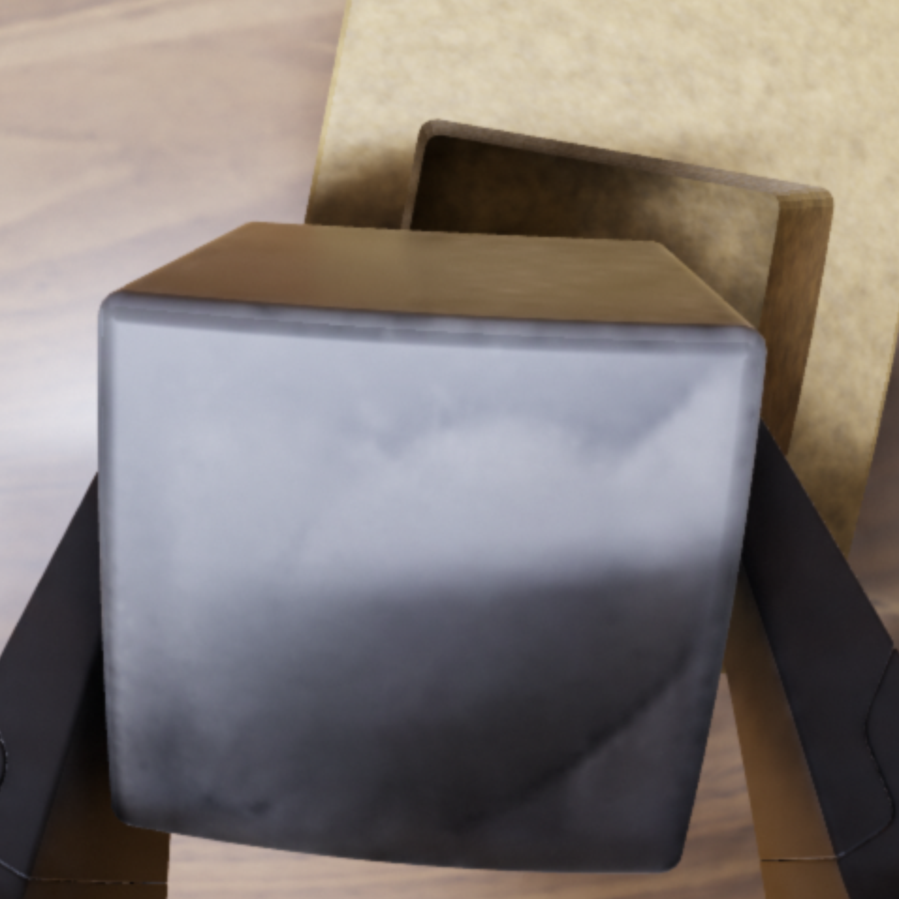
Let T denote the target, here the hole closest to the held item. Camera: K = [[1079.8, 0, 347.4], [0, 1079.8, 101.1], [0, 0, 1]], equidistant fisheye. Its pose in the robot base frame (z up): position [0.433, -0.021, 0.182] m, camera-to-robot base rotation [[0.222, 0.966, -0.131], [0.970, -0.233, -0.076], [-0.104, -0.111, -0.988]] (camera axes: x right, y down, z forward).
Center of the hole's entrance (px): [595, 368]
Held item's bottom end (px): [441, 436]
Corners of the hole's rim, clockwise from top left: [421, 116], [836, 190], [751, 599], [340, 534]
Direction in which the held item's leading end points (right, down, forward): [0.13, -0.01, 0.99]
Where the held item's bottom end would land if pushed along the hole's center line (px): [441, 430]
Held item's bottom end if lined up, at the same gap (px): [599, 372]
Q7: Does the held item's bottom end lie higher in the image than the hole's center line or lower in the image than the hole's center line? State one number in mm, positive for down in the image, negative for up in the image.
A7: +8.1
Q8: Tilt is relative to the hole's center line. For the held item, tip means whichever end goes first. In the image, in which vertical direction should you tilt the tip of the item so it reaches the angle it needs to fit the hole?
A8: Down
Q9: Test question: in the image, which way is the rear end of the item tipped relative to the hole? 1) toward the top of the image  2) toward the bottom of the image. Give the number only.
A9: 2
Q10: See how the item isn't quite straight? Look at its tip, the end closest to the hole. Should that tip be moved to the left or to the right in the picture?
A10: Left
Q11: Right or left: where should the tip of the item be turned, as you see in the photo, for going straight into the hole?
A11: left
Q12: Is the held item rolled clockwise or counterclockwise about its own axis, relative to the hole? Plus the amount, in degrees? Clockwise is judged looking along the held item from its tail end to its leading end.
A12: Counterclockwise, 8 degrees
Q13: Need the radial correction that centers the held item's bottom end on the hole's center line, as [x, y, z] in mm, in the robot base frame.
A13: [-3.4, 21.6, 0.0]
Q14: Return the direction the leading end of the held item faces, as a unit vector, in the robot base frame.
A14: [-0.11, 0.05, -0.99]
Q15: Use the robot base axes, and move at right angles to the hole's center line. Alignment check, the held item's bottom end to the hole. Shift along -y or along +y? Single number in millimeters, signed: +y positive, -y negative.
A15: +21.6
